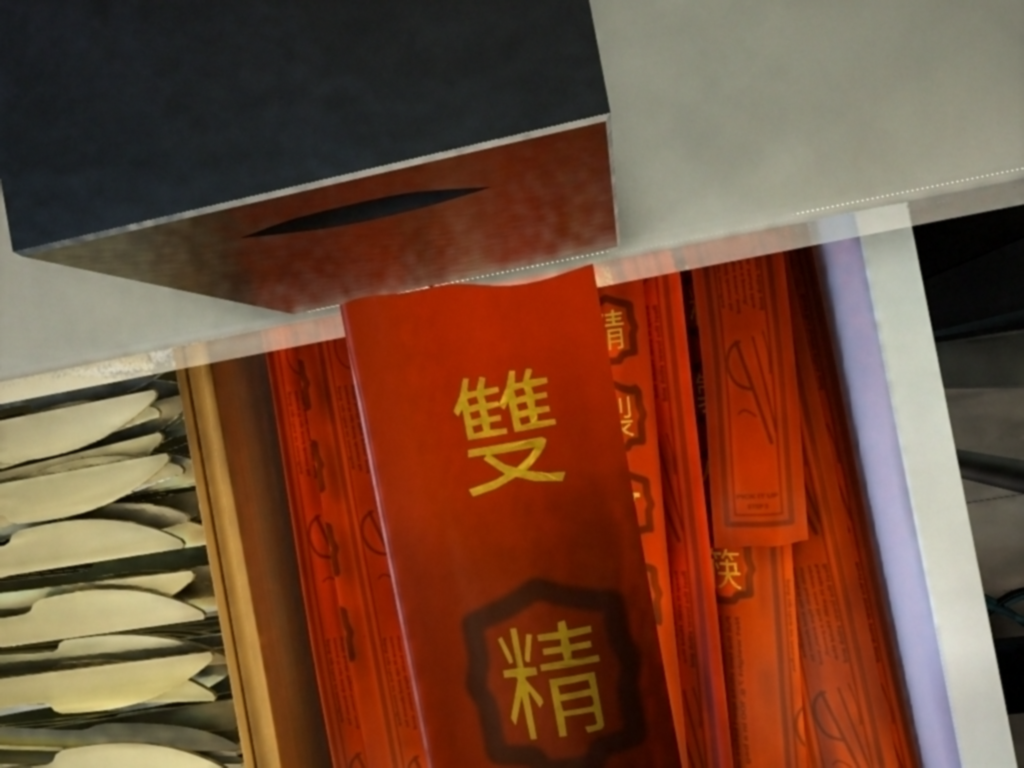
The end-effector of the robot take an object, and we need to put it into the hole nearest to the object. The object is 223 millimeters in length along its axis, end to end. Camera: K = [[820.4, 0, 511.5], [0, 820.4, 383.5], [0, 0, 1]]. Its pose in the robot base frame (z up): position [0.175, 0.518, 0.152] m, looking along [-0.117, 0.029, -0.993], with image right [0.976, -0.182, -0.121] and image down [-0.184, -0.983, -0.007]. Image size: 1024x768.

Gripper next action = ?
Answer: Tilt the object's tail end 4 deg nearer to the camera, pivoting on its leading end. Move the object 9.4 mm to the left and 9.9 mm further from the camera. Then push it straight in.
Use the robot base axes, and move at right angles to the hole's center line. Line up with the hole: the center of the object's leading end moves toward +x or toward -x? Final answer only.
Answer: -x
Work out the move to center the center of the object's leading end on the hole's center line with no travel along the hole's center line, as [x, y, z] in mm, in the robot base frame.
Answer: [-11.2, 0.0, -7.7]
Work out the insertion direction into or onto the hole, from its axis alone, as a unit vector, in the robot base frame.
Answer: [0.00, 1.00, 0.00]
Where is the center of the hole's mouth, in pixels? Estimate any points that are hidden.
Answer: (363, 212)
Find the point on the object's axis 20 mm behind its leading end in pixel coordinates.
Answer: (497, 466)
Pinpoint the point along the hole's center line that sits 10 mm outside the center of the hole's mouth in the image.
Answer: (379, 296)
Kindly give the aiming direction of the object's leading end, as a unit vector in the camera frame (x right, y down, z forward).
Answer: [-0.18, -0.98, -0.05]
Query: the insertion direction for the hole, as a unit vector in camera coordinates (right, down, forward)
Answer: [-0.18, -0.98, 0.03]
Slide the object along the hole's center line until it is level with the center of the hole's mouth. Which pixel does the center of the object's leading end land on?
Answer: (443, 174)
